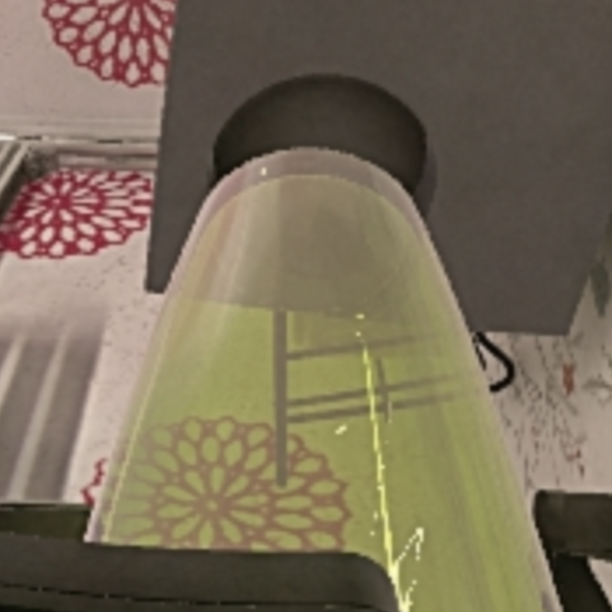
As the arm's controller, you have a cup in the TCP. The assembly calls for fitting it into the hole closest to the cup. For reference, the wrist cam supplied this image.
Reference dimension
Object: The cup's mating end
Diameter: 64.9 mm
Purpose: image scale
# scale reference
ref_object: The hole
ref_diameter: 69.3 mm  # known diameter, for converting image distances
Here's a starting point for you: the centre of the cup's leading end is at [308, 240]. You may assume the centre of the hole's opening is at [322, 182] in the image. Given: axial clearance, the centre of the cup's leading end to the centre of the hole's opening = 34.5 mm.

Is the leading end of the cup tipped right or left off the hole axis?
Right
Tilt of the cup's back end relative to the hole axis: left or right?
Left
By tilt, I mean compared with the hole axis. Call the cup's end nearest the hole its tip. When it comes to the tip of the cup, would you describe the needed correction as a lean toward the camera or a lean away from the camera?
Away
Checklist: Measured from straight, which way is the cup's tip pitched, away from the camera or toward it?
The tip is pitched 7° toward the camera.
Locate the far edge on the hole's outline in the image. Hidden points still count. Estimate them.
[329, 278]
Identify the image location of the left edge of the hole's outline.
[208, 190]
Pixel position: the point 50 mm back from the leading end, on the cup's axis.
[310, 378]
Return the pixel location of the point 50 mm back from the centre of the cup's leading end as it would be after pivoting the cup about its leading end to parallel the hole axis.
[316, 356]
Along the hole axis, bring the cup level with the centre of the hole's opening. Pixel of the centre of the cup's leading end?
[305, 183]
